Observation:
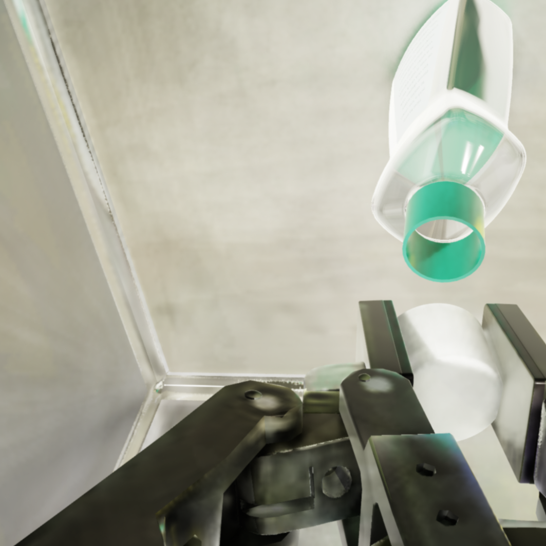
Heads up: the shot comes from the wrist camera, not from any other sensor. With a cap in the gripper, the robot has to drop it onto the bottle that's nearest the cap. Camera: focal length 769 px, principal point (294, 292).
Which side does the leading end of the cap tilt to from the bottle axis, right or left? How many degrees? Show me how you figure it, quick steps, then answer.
Leading end at (432, 346)
10 mm back along its center line: (440, 375)
If it were straight, that would be at (430, 379)
The difference has a component of 9.5 px right
At about 4.9 px/mm, that's 9.5 / 4.9 = 1.9 mm
Its back end leans asin(1.9 / 10) = 11° that way, so its leading end points left
Answer: Left, 11°
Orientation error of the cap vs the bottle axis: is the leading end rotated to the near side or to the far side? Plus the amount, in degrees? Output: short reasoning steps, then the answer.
If it were straight, the cap would be seen about 43° from end-on
It's seen about 38° from end-on
Its back end leans 43 - 38 = 5° to the near side, so its leading end points to the far side
Answer: Far side, 5°
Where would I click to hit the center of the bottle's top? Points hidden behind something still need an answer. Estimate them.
(443, 250)
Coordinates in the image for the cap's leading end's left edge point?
(379, 349)
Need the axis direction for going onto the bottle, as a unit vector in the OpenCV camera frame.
[0.17, -0.63, 0.76]
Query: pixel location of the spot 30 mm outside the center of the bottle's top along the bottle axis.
(440, 331)
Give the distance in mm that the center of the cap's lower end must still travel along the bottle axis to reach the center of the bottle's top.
32.1 mm
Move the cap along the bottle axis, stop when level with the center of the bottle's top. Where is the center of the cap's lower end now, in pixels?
(436, 258)
